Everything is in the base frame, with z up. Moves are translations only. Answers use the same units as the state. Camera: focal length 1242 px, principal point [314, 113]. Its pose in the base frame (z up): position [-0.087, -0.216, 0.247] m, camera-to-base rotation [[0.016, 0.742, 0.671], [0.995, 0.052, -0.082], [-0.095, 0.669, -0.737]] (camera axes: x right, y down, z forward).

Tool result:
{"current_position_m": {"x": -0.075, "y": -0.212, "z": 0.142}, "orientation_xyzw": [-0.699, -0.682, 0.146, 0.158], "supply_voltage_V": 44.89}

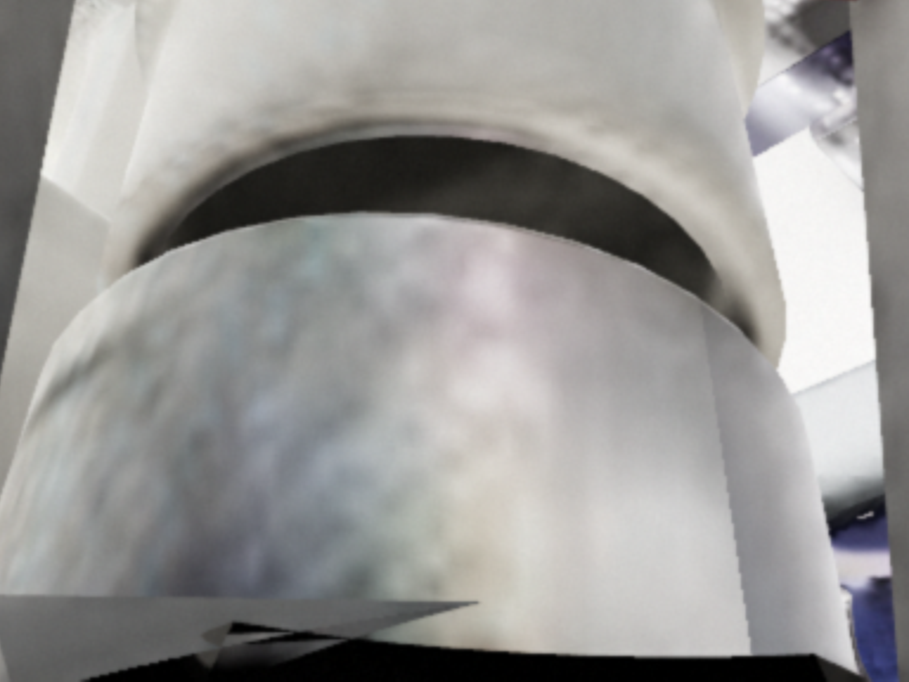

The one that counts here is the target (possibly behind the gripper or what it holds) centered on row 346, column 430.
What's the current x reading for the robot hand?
-0.075
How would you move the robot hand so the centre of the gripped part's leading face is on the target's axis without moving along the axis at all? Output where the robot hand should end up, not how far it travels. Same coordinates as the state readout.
{"x": -0.088, "y": -0.211, "z": 0.142}
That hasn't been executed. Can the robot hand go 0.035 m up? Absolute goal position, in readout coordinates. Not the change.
{"x": -0.075, "y": -0.212, "z": 0.177}
